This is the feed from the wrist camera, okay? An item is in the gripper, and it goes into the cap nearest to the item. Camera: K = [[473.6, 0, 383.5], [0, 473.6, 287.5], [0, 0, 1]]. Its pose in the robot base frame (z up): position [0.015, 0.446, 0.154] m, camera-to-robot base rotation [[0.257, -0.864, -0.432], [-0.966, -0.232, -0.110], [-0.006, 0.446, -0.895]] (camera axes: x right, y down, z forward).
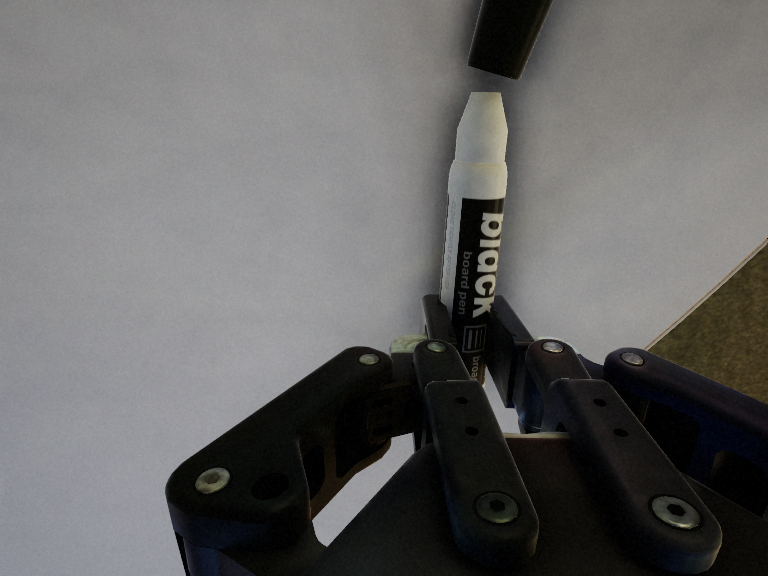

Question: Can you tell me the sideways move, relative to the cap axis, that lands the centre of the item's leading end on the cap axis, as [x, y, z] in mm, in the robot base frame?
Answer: [0.0, 0.0, 0.0]
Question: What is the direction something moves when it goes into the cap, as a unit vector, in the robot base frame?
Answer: [1.00, 0.00, 0.00]
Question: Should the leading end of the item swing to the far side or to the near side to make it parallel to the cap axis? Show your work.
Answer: If it were straight, the item would be seen about 91° from end-on
It's seen about 88° from end-on
Its rear end leans 91 - 88 = 3° to the near side, so its leading end points to the far side
=> near side
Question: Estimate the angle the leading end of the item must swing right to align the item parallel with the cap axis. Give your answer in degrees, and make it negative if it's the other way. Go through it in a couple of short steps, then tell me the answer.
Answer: Leading end at [485, 92]
50 mm back along its center line: [469, 261]
If it were straight, that would be at [432, 251]
The difference has a component of 38.1 px right
At about 3.11 px/mm, that's 38.1 / 3.11 = 12.3 mm
Its rear end leans asin(12.3 / 50) = 14° that way, so its leading end points left
=> 14
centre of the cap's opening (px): [493, 71]
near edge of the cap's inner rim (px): [493, 71]
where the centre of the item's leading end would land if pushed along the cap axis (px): [492, 71]
